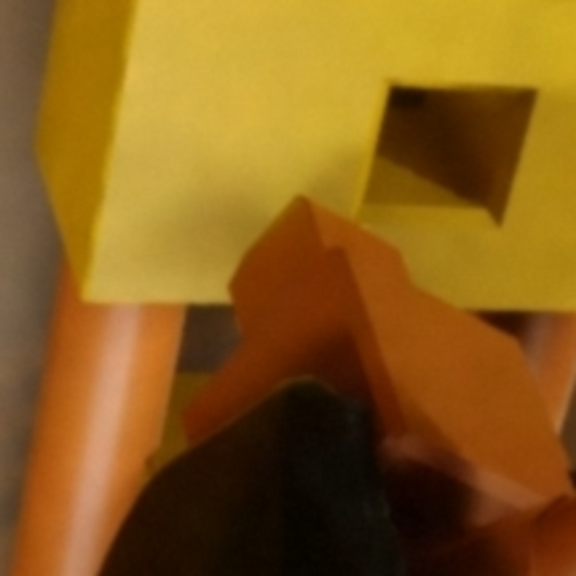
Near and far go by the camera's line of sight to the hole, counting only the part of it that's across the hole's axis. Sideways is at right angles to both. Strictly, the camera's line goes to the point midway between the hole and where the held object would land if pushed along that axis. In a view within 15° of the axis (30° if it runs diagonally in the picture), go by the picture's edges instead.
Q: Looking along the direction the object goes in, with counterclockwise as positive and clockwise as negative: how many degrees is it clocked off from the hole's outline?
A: -26°
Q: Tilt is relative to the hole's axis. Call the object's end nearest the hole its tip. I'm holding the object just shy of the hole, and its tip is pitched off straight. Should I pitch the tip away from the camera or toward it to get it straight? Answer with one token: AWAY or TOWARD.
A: AWAY
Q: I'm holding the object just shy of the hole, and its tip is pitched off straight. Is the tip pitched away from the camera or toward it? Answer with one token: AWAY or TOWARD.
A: TOWARD
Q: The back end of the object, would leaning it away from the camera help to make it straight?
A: No
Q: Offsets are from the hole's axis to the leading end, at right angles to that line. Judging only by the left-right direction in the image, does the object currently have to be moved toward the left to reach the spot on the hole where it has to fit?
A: No
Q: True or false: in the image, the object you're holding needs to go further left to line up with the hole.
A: False
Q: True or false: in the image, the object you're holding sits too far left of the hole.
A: True
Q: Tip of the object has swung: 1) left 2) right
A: 2
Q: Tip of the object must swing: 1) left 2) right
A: 1
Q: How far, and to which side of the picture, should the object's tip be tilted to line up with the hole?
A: 5° to the left
